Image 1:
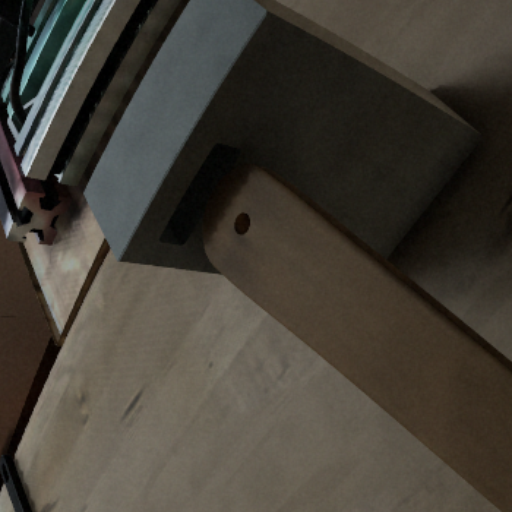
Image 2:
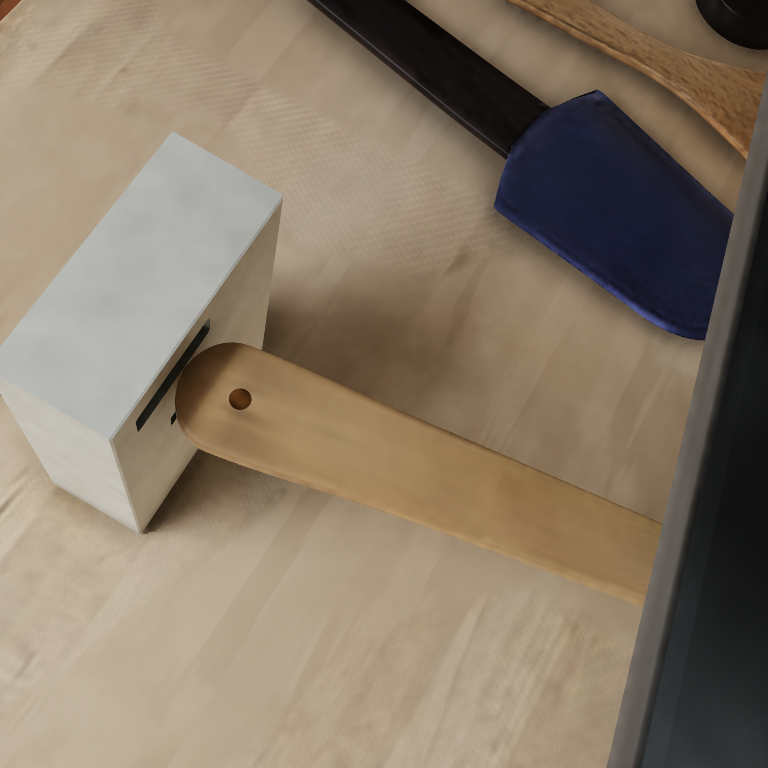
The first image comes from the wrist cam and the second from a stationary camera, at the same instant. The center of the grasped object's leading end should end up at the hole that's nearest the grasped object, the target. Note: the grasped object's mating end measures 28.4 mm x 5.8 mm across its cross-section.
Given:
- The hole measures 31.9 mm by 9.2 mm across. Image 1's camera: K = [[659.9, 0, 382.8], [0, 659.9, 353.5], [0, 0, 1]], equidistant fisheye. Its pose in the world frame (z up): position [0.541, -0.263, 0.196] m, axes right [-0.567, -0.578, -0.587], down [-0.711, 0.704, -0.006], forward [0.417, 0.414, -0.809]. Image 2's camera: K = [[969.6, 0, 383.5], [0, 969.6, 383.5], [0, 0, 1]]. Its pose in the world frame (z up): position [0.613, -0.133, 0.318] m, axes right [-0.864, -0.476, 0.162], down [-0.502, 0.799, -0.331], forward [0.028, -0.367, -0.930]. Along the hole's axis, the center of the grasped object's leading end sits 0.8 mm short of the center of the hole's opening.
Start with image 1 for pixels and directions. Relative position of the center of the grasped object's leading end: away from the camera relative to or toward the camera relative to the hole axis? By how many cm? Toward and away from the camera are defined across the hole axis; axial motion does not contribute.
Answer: Away, 0.4 cm
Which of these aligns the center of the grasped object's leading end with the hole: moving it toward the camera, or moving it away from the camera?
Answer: Toward
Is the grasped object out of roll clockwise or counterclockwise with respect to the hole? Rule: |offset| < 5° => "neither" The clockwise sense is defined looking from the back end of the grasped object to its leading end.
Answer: neither
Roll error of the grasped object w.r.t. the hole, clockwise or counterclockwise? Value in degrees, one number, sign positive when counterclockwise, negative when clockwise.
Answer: 1
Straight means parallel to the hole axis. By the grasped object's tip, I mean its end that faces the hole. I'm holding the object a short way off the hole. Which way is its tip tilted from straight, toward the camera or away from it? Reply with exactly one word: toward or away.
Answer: away
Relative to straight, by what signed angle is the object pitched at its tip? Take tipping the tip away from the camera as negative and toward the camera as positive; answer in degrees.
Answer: -3°
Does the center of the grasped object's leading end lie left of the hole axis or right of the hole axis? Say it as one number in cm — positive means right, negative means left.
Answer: 0.4
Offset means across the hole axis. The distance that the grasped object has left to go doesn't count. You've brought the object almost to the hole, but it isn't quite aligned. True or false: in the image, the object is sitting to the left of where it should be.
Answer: False
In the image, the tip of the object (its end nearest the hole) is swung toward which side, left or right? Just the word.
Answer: left
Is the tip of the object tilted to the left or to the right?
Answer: The tip is tilted to the left.
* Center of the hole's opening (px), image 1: [198, 196]
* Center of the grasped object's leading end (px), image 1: [217, 198]
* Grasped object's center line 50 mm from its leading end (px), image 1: [339, 299]
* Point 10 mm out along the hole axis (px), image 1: [214, 219]
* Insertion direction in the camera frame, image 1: [-0.57, -0.71, 0.42]
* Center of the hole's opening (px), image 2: [174, 373]
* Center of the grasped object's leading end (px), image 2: [180, 379]
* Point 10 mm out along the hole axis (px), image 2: [209, 394]
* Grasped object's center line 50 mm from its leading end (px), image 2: [367, 453]
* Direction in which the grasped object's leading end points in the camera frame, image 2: [-0.92, -0.37, -0.07]
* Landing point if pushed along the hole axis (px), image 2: [177, 377]
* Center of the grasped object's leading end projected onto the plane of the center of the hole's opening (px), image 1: [216, 196]
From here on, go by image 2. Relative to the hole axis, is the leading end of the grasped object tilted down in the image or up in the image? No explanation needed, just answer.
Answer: Down
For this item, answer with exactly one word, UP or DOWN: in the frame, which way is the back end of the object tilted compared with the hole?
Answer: UP
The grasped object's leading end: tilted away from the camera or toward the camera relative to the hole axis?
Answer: Toward
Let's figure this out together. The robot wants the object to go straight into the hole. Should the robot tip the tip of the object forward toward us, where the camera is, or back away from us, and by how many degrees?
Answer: Back away from us, 5 degrees.
